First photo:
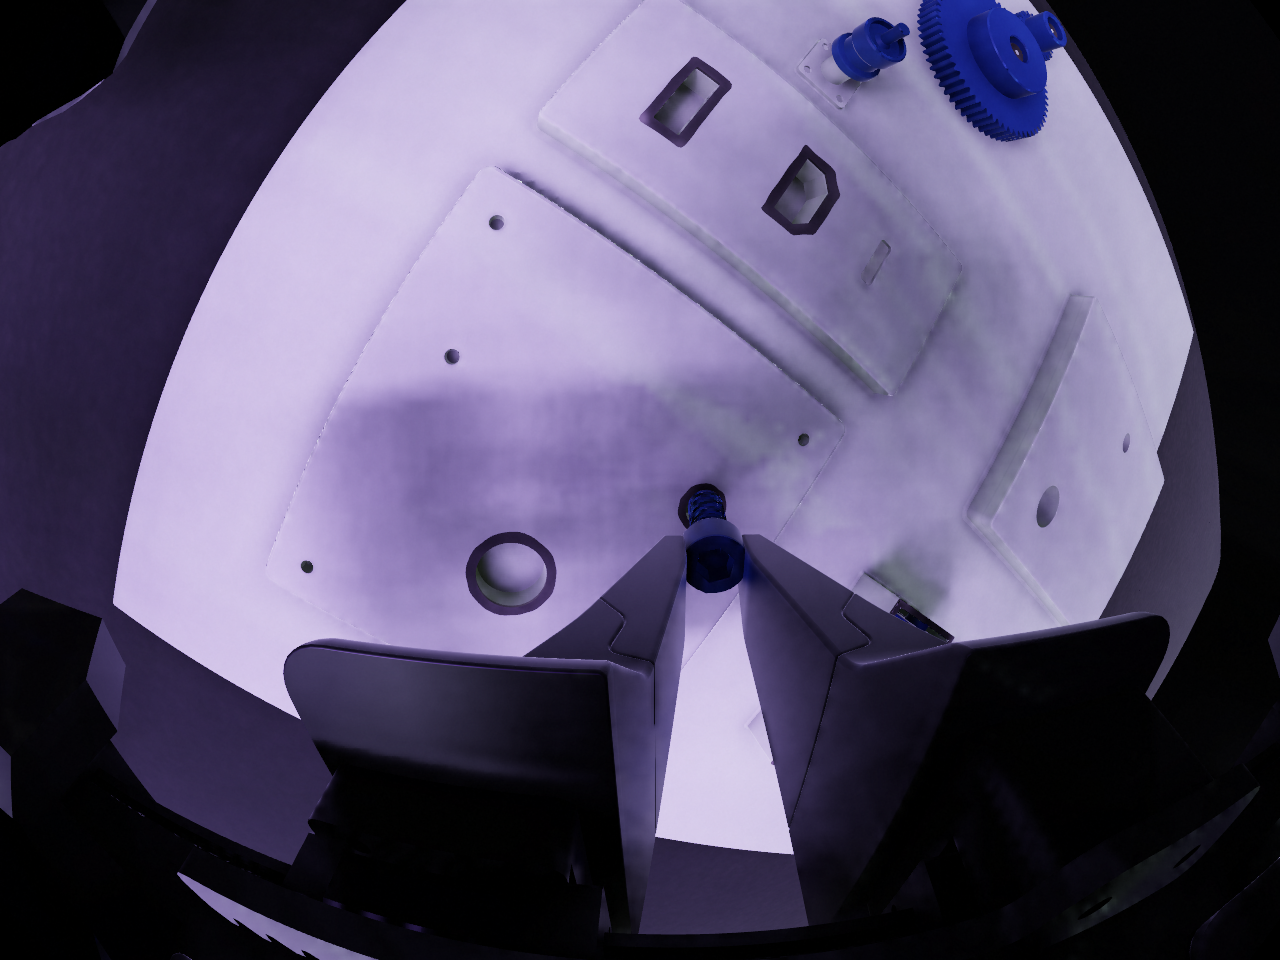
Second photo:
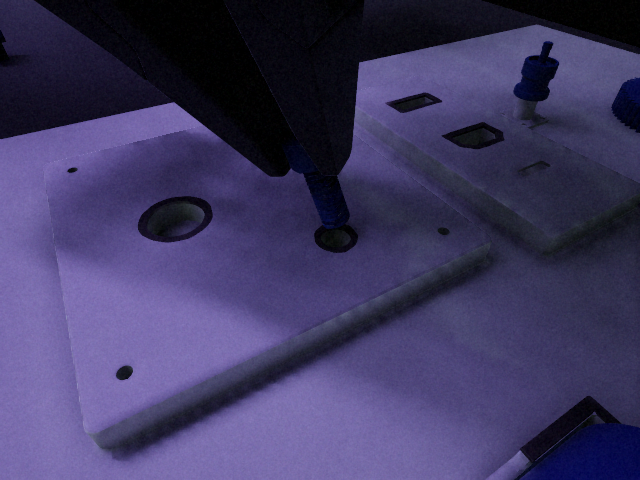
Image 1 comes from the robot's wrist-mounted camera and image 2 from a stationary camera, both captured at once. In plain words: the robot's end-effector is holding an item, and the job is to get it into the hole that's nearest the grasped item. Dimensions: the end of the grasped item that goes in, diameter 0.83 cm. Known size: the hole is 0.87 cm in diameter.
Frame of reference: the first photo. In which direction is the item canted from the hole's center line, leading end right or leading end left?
right

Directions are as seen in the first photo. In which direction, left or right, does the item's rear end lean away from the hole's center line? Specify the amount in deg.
left, 17°

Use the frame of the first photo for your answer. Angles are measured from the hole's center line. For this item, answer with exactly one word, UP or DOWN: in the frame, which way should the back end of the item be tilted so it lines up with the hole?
UP

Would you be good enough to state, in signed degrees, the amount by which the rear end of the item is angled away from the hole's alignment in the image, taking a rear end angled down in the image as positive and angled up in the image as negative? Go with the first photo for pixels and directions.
+5°

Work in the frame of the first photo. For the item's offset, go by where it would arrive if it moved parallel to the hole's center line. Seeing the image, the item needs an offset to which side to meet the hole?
The right

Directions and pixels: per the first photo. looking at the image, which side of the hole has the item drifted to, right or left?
left

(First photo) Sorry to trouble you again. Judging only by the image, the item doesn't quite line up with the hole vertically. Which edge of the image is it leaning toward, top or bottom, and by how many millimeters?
Top, 2.5 mm

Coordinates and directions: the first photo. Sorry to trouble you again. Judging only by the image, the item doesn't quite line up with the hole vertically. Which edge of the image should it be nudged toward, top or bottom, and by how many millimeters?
Bottom, 2.5 mm
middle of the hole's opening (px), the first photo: (702, 508)
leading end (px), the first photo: (705, 505)
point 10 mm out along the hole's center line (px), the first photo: (718, 522)
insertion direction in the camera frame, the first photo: [-0.25, -0.27, 0.93]
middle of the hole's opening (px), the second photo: (335, 236)
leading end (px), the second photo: (336, 219)
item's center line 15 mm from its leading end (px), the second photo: (320, 176)
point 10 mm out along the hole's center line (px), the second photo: (336, 209)
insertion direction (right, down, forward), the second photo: [0.00, 0.74, 0.68]
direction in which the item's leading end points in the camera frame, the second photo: [0.30, 0.73, 0.61]
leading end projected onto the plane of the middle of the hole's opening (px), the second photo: (335, 230)
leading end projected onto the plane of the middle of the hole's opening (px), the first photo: (698, 499)
